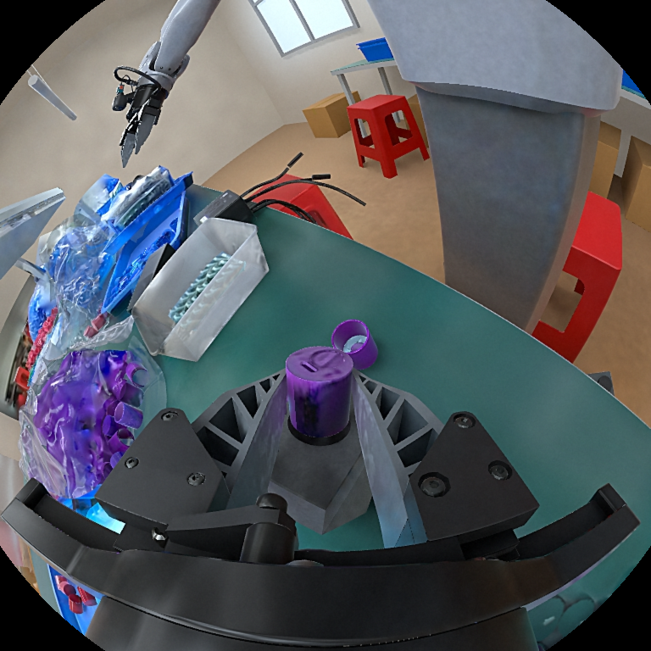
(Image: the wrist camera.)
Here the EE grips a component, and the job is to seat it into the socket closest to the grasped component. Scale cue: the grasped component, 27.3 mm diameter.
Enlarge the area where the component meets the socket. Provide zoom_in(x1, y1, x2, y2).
zoom_in(270, 340, 390, 460)
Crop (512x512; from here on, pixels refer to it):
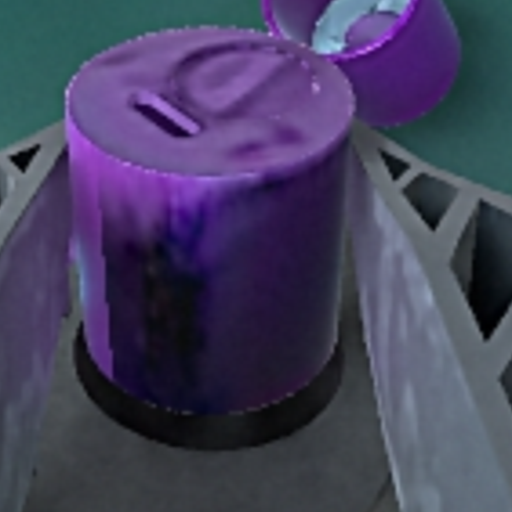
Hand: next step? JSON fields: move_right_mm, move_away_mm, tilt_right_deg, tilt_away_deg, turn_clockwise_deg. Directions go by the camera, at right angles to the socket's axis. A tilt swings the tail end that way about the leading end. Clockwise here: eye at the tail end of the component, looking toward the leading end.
{"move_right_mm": 0.0, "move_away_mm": -2.4, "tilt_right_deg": 3, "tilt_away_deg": 0, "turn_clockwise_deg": 0}
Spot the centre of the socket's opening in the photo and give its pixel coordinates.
[209, 351]
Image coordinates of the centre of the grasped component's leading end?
[211, 325]
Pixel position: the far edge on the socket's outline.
[214, 266]
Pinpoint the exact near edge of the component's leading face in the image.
[205, 416]
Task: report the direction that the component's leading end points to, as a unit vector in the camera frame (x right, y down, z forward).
[-0.01, 0.91, 0.40]
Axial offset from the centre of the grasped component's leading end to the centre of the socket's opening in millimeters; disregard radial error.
2 mm
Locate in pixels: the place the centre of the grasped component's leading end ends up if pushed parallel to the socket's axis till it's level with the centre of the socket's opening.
[210, 336]
